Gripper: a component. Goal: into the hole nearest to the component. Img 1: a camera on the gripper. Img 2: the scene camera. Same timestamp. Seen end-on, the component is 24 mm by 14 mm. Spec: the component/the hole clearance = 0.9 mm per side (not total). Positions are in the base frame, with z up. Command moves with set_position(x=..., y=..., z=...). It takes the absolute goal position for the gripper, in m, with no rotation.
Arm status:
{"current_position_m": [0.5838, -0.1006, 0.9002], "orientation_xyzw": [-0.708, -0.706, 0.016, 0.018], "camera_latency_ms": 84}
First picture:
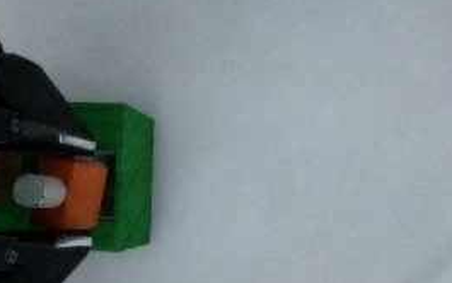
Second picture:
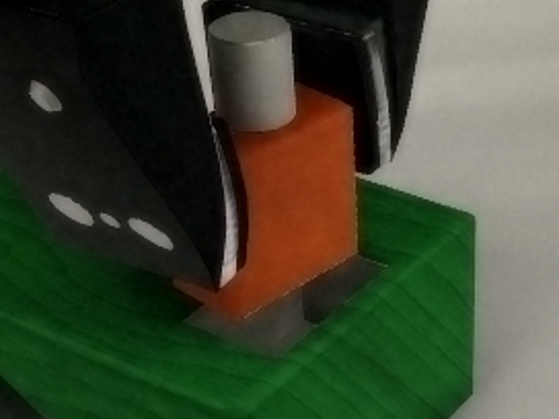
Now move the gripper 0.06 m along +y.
set_position(x=0.5838, y=-0.0406, z=0.9002)

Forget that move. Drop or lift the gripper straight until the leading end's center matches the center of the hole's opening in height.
set_position(x=0.5838, y=-0.1006, z=0.8961)
